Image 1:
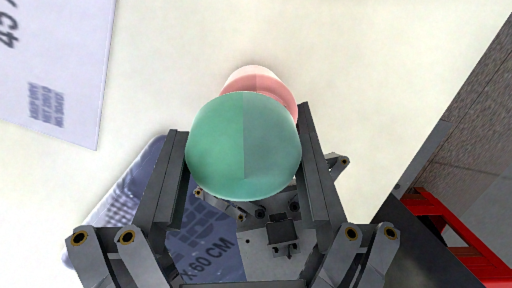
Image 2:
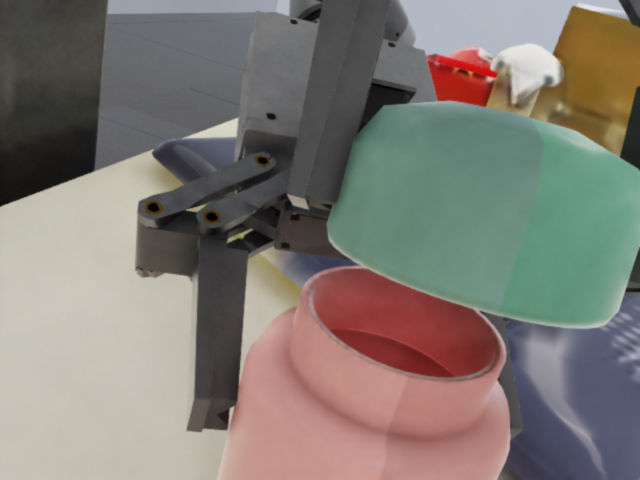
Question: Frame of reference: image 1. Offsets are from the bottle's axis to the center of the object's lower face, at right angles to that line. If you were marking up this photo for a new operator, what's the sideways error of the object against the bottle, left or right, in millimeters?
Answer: Left, 10.3 mm

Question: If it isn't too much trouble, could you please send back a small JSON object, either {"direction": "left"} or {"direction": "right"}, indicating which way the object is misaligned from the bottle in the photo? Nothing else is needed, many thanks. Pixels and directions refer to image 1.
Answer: {"direction": "left"}

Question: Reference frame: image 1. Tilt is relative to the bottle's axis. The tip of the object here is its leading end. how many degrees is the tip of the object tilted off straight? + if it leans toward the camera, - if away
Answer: +12°
